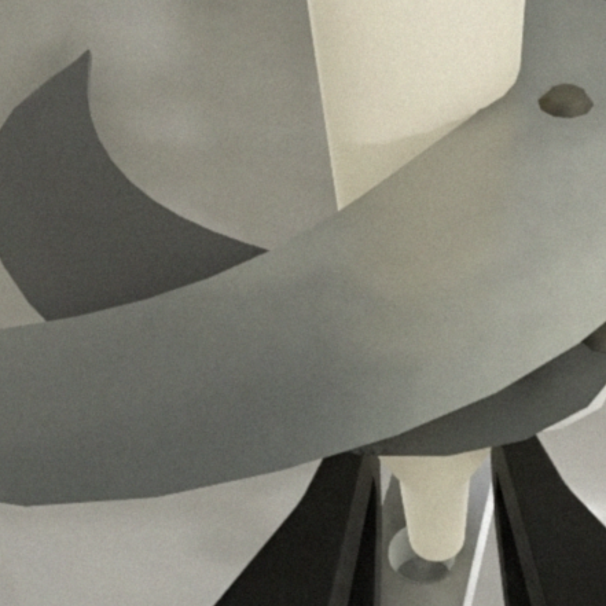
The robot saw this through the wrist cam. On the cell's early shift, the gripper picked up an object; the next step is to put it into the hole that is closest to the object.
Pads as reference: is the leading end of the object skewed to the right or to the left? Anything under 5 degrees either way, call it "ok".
ok
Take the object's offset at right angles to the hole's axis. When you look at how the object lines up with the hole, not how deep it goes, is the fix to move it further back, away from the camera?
No
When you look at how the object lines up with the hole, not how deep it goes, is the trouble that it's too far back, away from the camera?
Yes
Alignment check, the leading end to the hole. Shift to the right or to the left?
left
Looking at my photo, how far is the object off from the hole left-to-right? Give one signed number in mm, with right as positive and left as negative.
+3 mm
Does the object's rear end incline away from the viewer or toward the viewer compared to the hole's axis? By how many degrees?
4 degrees away
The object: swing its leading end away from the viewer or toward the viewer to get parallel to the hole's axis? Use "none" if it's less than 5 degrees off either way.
none
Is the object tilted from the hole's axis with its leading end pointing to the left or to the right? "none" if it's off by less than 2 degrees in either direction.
none
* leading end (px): (436, 537)
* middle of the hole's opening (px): (422, 552)
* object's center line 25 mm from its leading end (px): (434, 470)
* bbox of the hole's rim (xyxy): [388, 523, 455, 583]
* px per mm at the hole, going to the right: 4.5
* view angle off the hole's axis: 26 degrees
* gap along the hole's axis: 3 mm
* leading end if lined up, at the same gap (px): (421, 546)
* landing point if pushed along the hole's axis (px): (436, 543)
